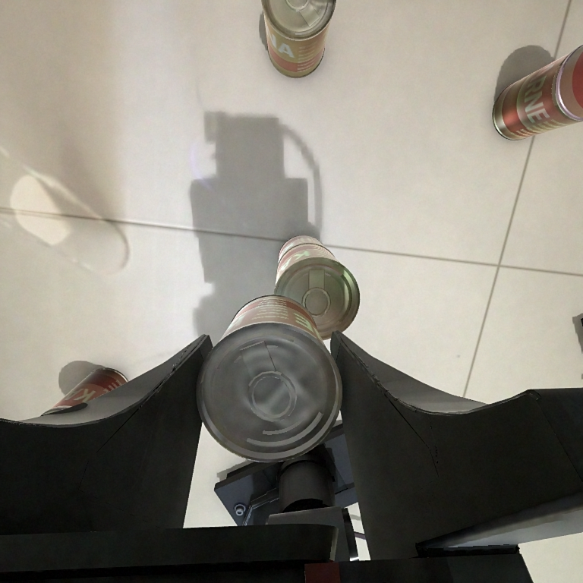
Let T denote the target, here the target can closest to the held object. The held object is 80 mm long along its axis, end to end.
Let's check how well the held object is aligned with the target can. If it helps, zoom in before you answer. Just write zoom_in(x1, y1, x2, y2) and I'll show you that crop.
zoom_in(150, 240, 420, 510)
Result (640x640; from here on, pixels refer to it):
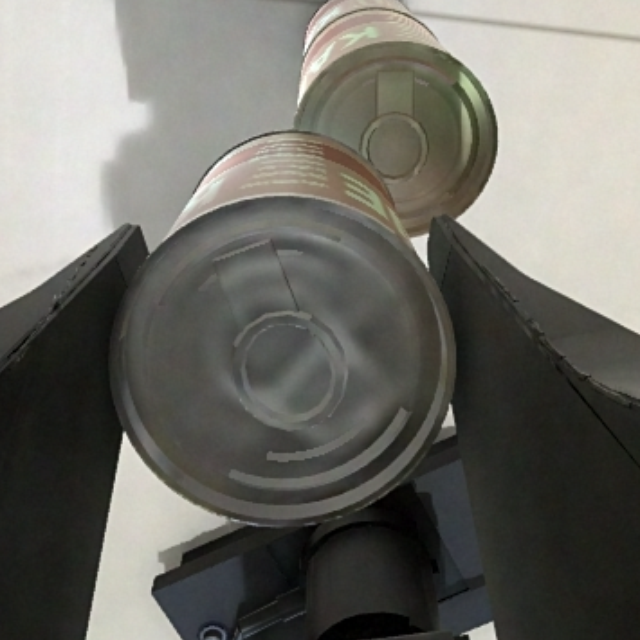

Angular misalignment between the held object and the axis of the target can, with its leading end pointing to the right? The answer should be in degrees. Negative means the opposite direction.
-1.4

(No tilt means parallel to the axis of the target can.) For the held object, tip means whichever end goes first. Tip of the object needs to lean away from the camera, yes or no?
No

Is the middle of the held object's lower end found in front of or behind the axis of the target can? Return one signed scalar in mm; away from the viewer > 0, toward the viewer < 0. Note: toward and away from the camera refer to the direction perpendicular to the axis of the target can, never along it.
+18.3

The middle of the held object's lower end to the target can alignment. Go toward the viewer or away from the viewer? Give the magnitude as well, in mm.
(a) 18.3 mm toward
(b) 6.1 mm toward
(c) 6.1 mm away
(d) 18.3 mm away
a
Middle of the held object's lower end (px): (292, 233)
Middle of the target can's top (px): (395, 143)
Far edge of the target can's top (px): (402, 240)
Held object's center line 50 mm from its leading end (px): (286, 300)
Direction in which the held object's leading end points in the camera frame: [-0.03, -0.12, 0.99]
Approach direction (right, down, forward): [-0.02, -0.24, 0.97]
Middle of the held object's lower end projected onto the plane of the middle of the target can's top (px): (293, 219)
